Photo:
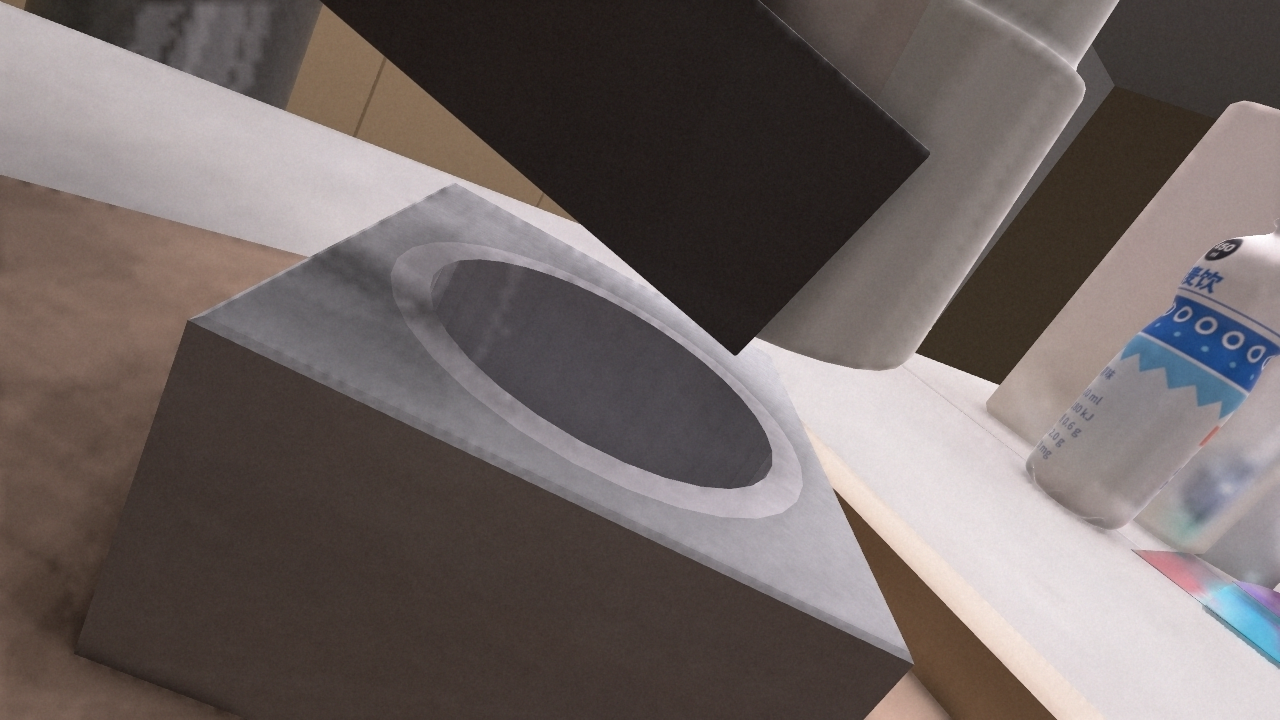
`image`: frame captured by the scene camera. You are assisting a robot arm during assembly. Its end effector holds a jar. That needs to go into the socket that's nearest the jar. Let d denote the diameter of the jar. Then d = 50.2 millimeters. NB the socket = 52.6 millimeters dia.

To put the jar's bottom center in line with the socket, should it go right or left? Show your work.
Bottom at (746, 274), socket at (611, 360)
Gap along the axis ≈ 18.6 mm
Pushed straight in, it lands at (680, 377)
Its miss has a component of 67.9 px right
Scale that way ≈ 6.83 px/mm
Offset = 67.9 / 6.83 = 9.9 mm
=> Left
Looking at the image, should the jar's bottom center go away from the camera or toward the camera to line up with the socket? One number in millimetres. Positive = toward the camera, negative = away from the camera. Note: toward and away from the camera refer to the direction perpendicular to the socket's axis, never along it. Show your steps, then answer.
Bottom at (746, 274), socket at (611, 360)
Gap along the axis ≈ 18.6 mm
Pushed straight in, it lands at (680, 377)
Its miss has a component of 21.0 px away from the camera
Scale that way ≈ 2.22 px/mm
Offset = 21.0 / 2.22 = 9.5 mm
=> +9.5
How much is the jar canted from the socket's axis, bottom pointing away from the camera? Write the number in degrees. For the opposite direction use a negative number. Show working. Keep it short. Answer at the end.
If it were straight, the jar would be seen about 82° from end-on
It's seen about 75° from end-on
Its back end leans 82 - 75 = 7° toward the camera, so its bottom points away from the camera
=> +7
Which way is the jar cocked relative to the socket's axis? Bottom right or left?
Right
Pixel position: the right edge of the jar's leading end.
(906, 352)
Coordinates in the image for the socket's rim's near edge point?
(556, 427)
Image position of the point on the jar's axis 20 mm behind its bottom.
(814, 142)
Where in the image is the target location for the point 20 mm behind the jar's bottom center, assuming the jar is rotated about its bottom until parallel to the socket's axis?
(826, 148)
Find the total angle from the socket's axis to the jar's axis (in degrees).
8
